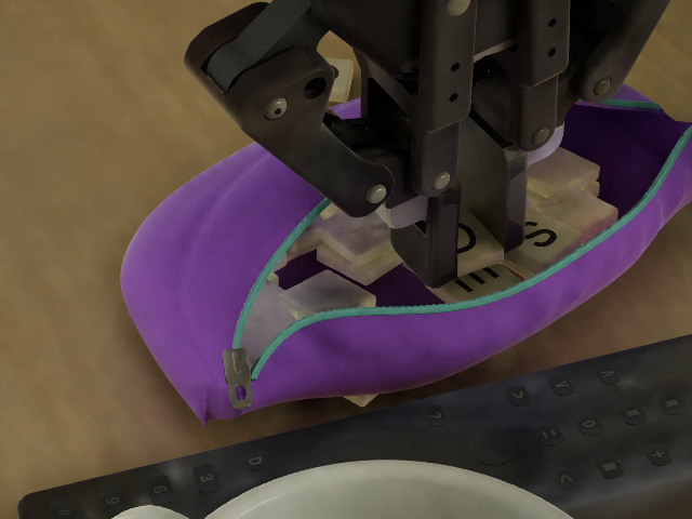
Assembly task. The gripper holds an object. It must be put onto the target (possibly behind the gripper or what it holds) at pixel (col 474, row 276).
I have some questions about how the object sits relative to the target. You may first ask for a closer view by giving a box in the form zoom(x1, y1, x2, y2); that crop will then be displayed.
zoom(370, 140, 600, 370)
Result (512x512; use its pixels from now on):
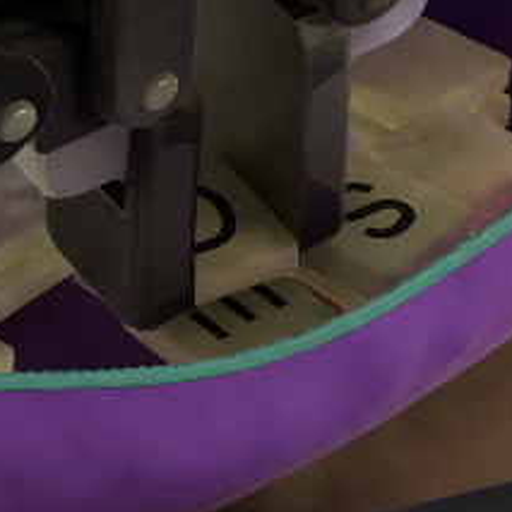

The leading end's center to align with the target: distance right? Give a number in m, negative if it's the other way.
0.0048

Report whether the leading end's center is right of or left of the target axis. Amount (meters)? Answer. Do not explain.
Left, 0.0048 m

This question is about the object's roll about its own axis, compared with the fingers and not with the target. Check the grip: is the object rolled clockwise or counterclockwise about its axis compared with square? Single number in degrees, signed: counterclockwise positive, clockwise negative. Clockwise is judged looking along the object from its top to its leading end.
-8

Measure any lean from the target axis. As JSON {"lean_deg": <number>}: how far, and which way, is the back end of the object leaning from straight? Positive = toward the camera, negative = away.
{"lean_deg": 9}

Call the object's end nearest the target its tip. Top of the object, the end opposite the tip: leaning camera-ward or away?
Camera-ward

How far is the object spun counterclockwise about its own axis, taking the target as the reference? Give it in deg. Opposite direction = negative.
-16

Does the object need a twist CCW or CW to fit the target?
It needs a 16° twist CCW.

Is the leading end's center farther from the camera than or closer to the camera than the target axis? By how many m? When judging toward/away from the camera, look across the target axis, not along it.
Farther, 0.0057 m

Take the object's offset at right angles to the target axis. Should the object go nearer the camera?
Yes
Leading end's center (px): [195, 244]
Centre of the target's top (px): [231, 304]
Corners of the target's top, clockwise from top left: [118, 295], [237, 234], [346, 313], [226, 376]
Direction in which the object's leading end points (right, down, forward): [0.04, 0.68, 0.73]
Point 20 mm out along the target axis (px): [242, 168]
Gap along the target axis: 0.0041 m
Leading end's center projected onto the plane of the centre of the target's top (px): [193, 271]
